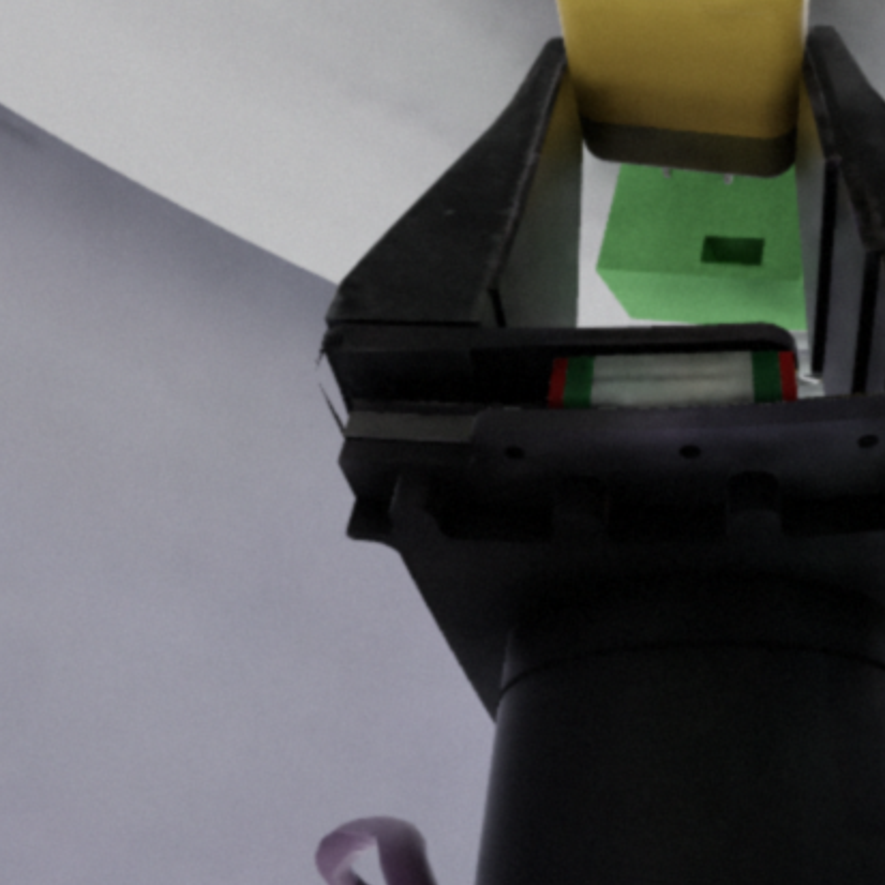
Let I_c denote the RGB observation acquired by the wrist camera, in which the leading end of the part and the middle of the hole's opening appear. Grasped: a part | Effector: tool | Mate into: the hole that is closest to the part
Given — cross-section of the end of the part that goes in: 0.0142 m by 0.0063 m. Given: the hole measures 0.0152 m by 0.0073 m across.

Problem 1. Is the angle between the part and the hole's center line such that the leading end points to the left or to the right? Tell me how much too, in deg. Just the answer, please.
left, 12.1°

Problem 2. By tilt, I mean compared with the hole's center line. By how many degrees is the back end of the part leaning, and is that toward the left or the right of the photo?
12.1°, toward the right.

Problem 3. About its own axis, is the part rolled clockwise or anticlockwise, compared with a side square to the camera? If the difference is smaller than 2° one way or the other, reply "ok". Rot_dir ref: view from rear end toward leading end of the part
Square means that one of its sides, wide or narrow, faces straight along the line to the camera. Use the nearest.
clockwise

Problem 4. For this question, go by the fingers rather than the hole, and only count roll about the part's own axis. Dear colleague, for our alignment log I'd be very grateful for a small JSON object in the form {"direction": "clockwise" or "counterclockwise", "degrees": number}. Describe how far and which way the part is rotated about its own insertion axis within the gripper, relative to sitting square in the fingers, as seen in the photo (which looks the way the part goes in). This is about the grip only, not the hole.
{"direction": "clockwise", "degrees": 10.8}

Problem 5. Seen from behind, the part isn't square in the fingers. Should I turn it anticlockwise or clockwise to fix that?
anticlockwise

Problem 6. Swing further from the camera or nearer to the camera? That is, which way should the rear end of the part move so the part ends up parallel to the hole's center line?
nearer

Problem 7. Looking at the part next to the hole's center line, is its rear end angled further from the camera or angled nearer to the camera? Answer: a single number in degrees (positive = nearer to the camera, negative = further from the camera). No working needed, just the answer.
-2.7

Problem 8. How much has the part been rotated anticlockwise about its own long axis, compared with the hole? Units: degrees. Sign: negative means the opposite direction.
1.1
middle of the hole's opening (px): [732, 250]
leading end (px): [699, 174]
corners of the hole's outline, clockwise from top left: [704, 235], [765, 238], [761, 265], [699, 262]
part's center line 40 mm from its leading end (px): [690, 37]
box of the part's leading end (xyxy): [664, 161, 734, 187]
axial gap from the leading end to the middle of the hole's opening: 35.9 mm
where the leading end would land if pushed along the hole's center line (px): [732, 249]
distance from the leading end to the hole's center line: 0.3 mm
